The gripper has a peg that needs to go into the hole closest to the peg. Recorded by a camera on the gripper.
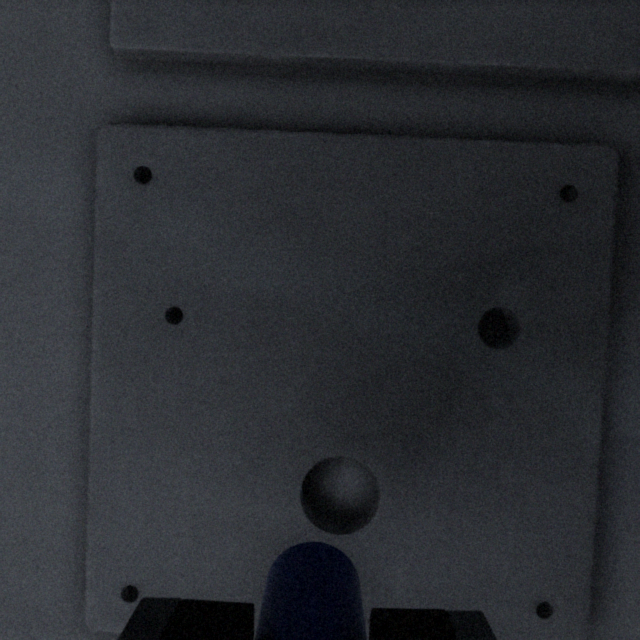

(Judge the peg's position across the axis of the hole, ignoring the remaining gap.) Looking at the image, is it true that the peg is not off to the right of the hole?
Yes
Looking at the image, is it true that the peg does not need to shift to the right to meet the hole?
No
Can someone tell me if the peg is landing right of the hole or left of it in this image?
It's landing left of it.
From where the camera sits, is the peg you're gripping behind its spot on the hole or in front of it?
Behind
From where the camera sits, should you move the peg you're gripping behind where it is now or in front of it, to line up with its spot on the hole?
In front
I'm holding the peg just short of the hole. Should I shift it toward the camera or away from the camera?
I should shift it toward the camera.
